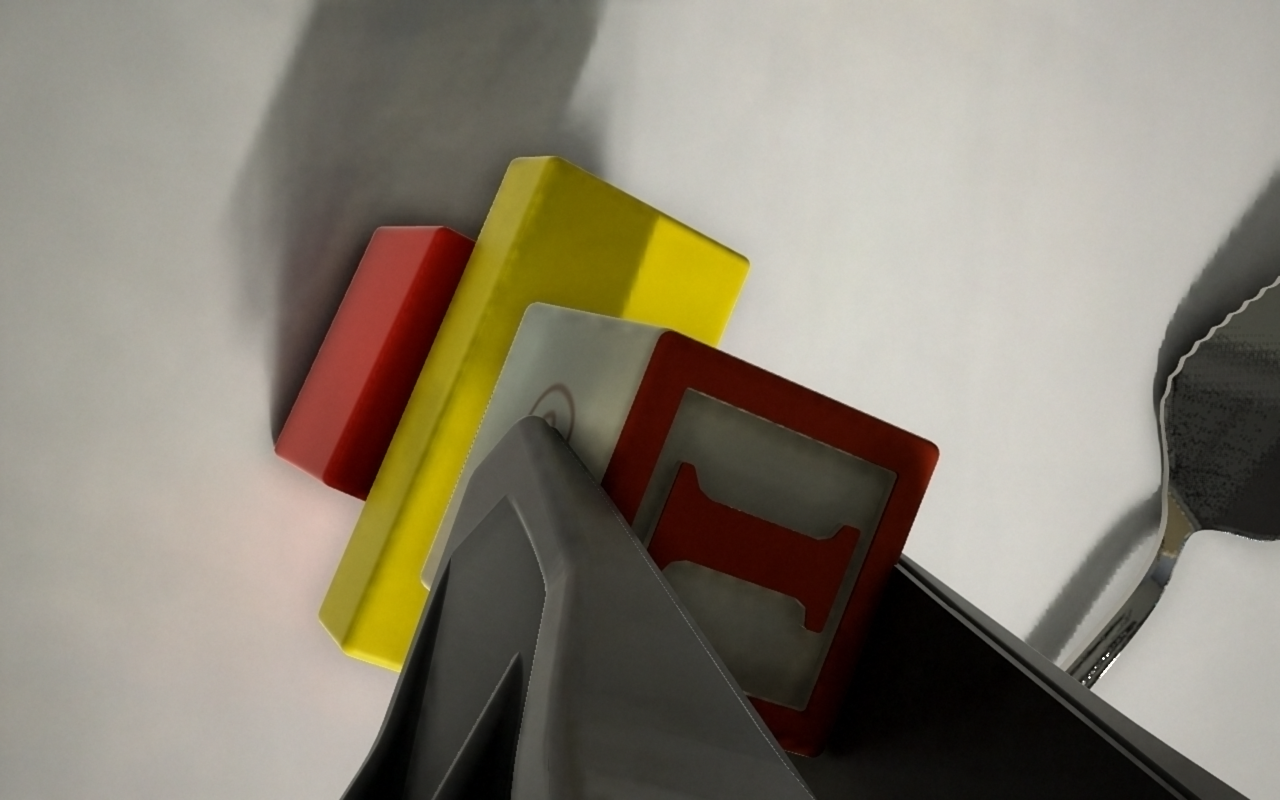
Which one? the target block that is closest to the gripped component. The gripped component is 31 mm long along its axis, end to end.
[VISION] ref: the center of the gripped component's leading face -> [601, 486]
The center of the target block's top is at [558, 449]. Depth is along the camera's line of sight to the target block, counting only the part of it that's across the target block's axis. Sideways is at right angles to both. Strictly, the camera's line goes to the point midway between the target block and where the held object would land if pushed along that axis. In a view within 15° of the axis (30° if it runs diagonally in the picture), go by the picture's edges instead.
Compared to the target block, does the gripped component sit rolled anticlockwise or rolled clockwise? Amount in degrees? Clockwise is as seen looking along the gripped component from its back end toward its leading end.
anticlockwise, 2°

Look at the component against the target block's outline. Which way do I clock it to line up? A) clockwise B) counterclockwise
A

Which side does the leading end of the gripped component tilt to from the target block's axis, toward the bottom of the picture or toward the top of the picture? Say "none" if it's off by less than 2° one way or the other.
none

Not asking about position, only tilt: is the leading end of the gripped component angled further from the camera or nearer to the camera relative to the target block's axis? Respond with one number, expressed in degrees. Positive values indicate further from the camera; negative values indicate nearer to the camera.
-1

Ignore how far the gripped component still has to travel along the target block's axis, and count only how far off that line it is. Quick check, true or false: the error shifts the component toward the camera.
True

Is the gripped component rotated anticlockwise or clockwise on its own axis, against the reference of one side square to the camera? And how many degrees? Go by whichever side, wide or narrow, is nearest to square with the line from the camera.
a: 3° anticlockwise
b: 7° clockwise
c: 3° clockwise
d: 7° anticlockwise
d

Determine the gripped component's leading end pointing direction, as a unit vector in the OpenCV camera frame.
[-0.42, -0.15, 0.90]

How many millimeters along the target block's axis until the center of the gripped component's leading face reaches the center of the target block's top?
19.1 mm

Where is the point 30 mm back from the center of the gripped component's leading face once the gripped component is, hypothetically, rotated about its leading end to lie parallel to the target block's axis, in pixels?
[742, 553]

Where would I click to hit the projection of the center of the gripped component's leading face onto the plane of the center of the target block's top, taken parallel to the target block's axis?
[535, 455]
